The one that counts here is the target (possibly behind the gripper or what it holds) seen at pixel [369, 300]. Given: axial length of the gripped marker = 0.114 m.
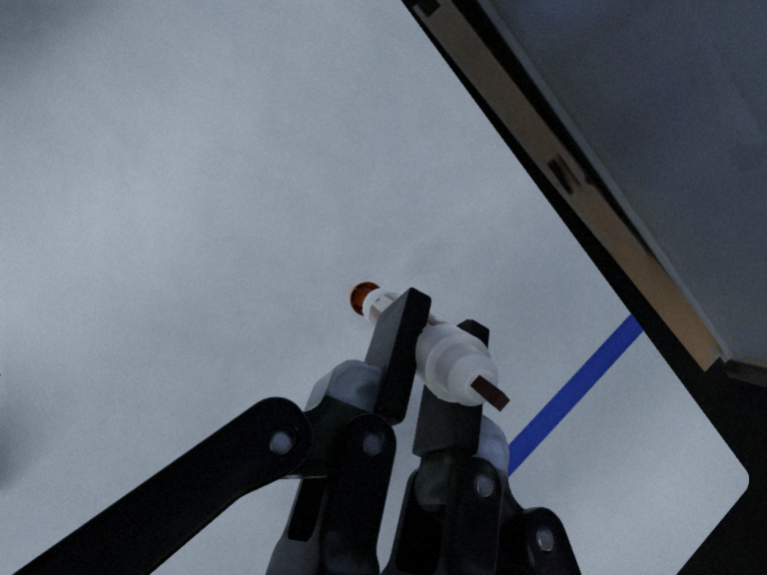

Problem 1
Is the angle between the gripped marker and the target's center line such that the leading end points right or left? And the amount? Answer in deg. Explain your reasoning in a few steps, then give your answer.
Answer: Leading end at (381, 307)
50 mm back along its center line: (411, 330)
If it were straight, that would be at (415, 325)
The difference has a component of 4.1 px left
At about 2.8 px/mm, that's 4.1 / 2.8 = 1.5 mm
Its tail end leans asin(1.5 / 50) = 2° that way, so its leading end points right
Answer: Right, 2 degrees
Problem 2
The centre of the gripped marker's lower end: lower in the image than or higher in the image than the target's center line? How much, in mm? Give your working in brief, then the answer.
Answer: Leading end at (381, 307), target at (369, 300)
Gap along the axis ≈ 18.1 mm
Pushed straight on, it lands at (373, 302)
Its miss has a component of 2.6 px down in the image
Scale that way ≈ 1.97 px/mm
Offset = 2.6 / 1.97 = 1.3 mm
Answer: Lower, 1.3 mm
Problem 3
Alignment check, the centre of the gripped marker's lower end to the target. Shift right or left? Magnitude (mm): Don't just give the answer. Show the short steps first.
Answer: Leading end at (381, 307), target at (369, 300)
Gap along the axis ≈ 18.1 mm
Pushed straight on, it lands at (373, 302)
Its miss has a component of 3.9 px right
Scale that way ≈ 1.94 px/mm
Offset = 3.9 / 1.94 = 2.0 mm
Answer: Left, 2.0 mm
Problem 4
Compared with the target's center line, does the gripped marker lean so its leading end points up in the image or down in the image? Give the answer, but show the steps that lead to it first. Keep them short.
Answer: Leading end at (381, 307)
50 mm back along its center line: (411, 330)
If it were straight, that would be at (415, 325)
The difference has a component of 5.0 px down in the image
At about 2.9 px/mm, that's 5.0 / 2.9 = 1.7 mm
Its tail end leans asin(1.7 / 50) = 2° that way, so its leading end points up in the image
Answer: Up
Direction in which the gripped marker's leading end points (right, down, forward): [-0.21, -0.11, 0.97]
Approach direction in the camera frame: [-0.23, -0.08, 0.97]
